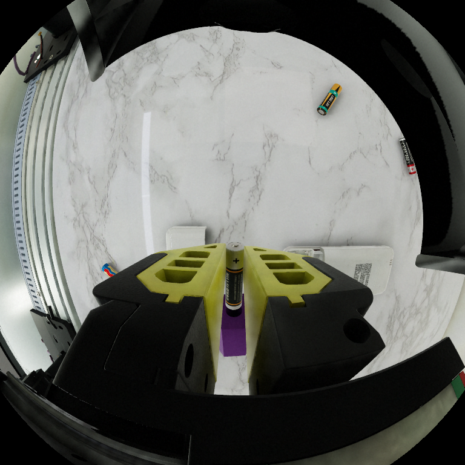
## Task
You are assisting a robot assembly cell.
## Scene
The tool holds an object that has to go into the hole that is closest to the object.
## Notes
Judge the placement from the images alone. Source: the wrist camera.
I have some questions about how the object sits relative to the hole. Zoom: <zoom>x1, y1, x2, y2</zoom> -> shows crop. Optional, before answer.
<zoom>170, 260, 270, 360</zoom>
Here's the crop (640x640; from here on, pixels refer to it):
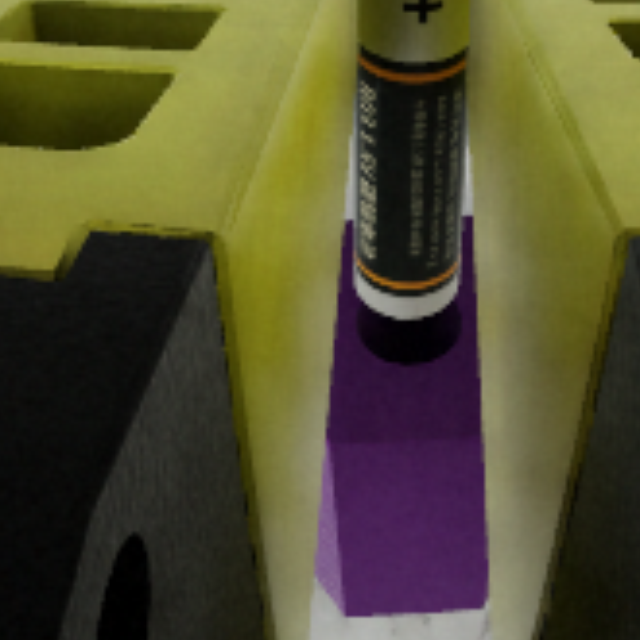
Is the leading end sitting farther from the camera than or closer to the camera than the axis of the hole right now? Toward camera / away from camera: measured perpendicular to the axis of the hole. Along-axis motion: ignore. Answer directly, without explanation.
Closer
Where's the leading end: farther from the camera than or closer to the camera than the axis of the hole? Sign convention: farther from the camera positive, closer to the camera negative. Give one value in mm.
-4
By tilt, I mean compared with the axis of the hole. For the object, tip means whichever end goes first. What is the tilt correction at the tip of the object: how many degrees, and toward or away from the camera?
5° away from the camera
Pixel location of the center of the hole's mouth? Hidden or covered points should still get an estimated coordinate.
[408, 322]
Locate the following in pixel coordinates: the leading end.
[406, 285]
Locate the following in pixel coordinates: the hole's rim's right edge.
[462, 322]
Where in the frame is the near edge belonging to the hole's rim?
[408, 365]
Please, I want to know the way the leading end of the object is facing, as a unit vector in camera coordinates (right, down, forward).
[-0.02, 0.90, 0.44]
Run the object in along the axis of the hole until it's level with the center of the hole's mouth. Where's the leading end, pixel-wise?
[405, 351]
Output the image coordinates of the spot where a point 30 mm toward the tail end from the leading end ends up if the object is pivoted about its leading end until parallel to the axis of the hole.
[409, 67]
